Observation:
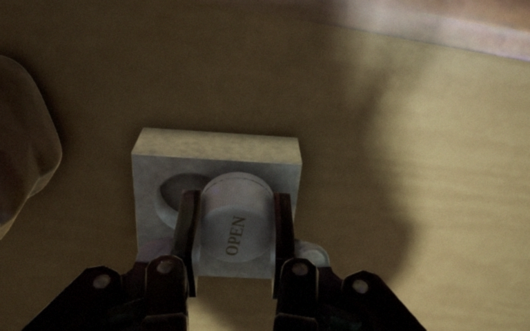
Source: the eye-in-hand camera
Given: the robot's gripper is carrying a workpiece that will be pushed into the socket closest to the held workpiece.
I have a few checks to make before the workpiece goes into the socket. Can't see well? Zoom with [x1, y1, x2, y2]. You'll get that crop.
[80, 60, 350, 330]
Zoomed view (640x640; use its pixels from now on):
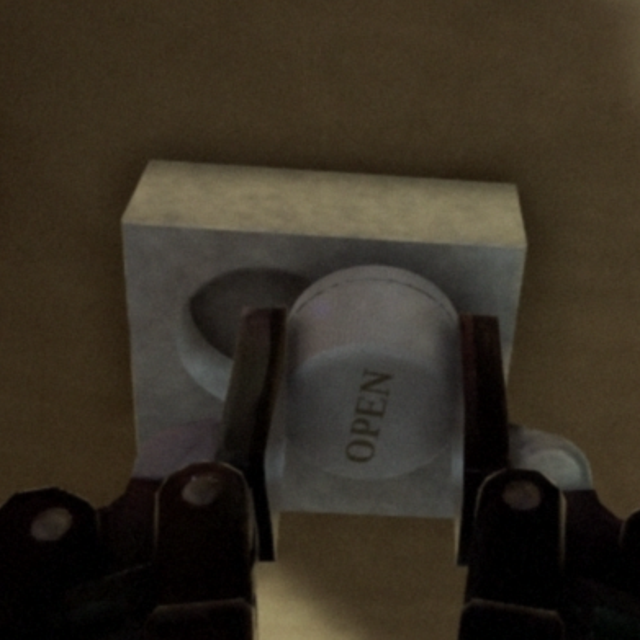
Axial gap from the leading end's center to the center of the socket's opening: 2.9 mm
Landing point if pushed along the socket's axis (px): [374, 327]
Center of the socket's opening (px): [264, 341]
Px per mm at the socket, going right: 5.6
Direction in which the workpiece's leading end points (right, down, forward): [-0.01, -0.56, 0.83]
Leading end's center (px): [373, 336]
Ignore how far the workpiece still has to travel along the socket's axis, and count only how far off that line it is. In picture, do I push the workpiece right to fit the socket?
No
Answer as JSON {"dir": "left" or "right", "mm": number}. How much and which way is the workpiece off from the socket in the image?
{"dir": "right", "mm": 19.3}
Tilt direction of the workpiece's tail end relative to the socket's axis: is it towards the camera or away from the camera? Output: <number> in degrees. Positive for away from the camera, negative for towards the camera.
+4
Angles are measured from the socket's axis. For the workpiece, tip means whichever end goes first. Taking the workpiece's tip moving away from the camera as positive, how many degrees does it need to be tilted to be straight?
4°
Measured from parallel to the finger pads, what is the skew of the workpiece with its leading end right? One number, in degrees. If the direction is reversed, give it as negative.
0
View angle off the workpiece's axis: 38°
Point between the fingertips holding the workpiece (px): [372, 352]
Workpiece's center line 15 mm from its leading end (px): [370, 391]
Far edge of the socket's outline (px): [258, 410]
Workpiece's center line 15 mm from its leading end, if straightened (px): [371, 387]
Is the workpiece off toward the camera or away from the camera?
toward the camera
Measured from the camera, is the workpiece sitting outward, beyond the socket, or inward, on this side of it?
Inward
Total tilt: 4°
